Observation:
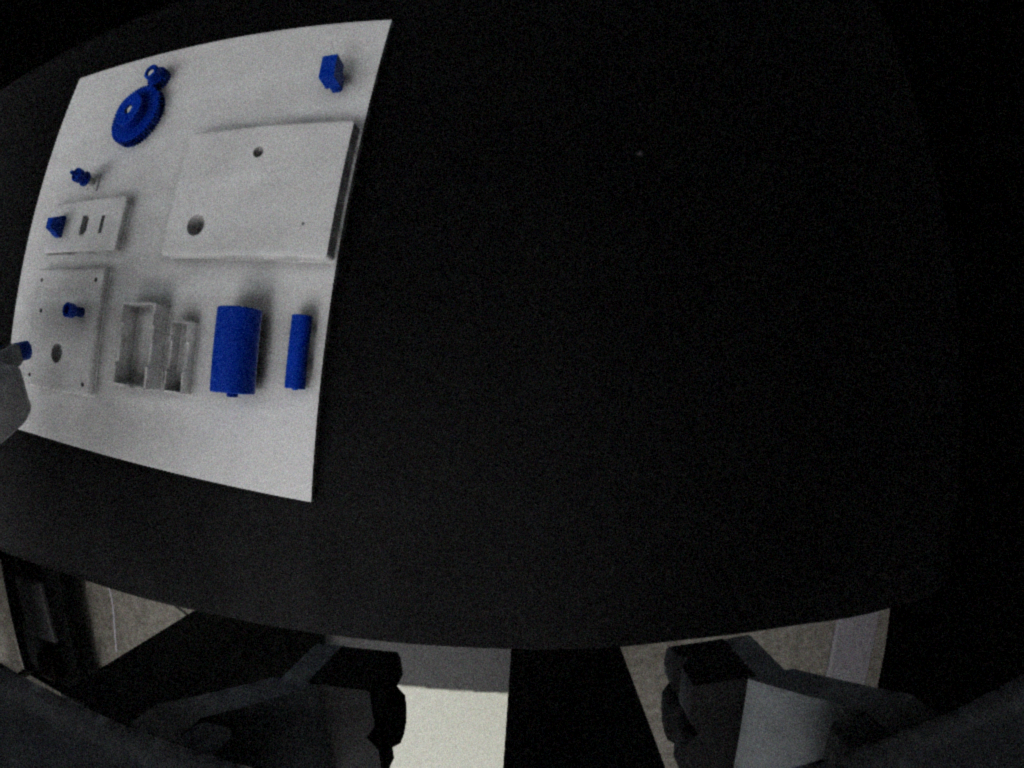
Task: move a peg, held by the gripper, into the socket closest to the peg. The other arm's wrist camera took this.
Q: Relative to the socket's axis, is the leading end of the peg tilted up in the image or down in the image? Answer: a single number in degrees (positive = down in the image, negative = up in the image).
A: -13.8

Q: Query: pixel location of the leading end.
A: (27, 349)

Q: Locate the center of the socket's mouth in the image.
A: (56, 352)

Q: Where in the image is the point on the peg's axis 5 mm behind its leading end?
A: (23, 350)

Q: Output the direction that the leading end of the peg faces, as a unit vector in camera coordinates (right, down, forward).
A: [0.04, -0.21, 0.98]

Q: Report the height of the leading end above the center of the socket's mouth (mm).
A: 35.8 mm

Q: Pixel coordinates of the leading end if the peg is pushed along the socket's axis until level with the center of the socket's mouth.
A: (56, 353)
